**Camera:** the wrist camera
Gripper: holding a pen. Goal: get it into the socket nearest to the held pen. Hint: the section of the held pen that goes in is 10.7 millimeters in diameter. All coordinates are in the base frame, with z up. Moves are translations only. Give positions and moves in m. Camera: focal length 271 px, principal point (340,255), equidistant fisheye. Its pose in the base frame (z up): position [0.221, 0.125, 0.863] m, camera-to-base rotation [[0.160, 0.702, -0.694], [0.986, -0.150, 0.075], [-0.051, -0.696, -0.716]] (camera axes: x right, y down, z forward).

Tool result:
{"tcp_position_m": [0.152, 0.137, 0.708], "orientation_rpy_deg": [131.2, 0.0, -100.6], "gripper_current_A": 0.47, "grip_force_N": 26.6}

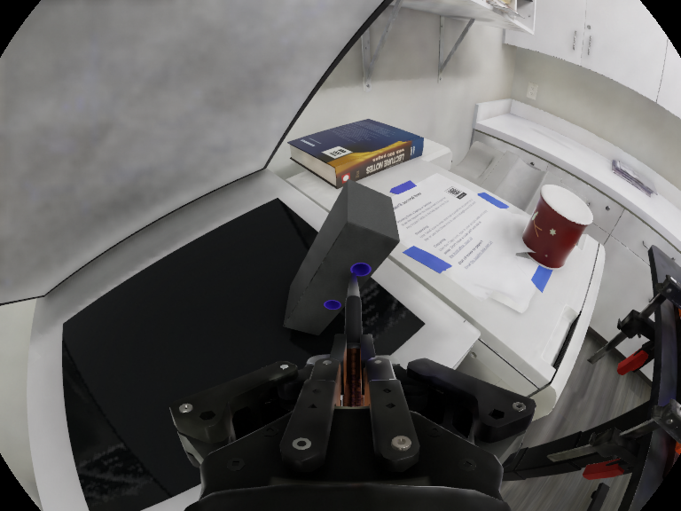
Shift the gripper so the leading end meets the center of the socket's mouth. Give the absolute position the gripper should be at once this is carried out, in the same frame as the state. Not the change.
[0.151, 0.143, 0.710]
